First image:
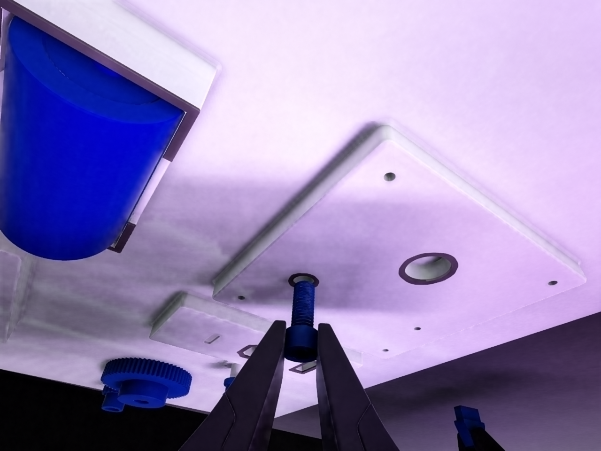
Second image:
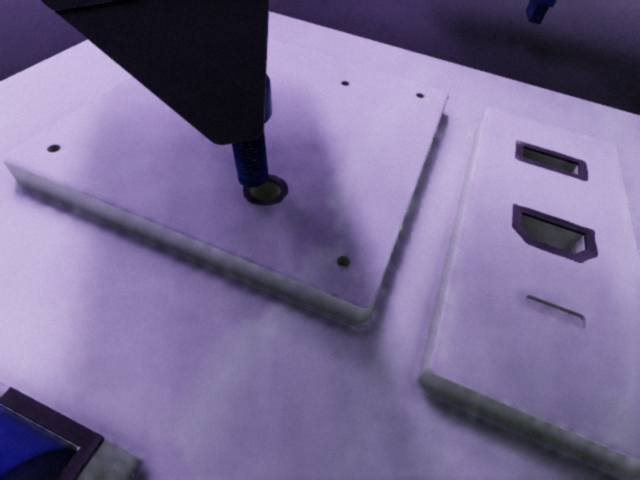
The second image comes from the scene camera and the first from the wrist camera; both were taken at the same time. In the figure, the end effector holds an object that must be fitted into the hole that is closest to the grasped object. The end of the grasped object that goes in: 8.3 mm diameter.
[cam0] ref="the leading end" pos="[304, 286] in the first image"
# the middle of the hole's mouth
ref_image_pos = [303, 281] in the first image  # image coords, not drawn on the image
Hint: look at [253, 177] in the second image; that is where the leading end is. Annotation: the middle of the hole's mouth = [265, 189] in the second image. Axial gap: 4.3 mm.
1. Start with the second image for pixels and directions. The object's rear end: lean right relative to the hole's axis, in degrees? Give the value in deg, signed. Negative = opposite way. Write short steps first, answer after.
Leading end at [253, 177]
10 mm back along its center line: [249, 148]
If it were straight, that would be at [251, 147]
The difference has a component of 2.6 px left
At about 4.01 px/mm, that's 2.6 / 4.01 = 0.6 mm
Its rear end leans asin(0.6 / 10) = 3° that way, so its leading end points right
Final answer: -3
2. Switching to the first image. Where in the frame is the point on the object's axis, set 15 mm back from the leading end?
[302, 320]
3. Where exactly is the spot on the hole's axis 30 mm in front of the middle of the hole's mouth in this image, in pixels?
[300, 353]
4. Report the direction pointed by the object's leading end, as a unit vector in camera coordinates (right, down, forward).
[0.06, -0.71, 0.70]
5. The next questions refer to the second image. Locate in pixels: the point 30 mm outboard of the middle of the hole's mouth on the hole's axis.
[263, 90]
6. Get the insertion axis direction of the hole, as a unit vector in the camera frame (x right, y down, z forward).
[-0.10, 0.62, 0.78]
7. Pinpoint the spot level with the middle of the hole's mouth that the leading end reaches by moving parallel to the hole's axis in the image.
[254, 189]
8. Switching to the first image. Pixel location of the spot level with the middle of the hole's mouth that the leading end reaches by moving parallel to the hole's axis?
[304, 277]
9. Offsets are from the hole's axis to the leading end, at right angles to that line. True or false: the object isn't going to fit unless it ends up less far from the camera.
False
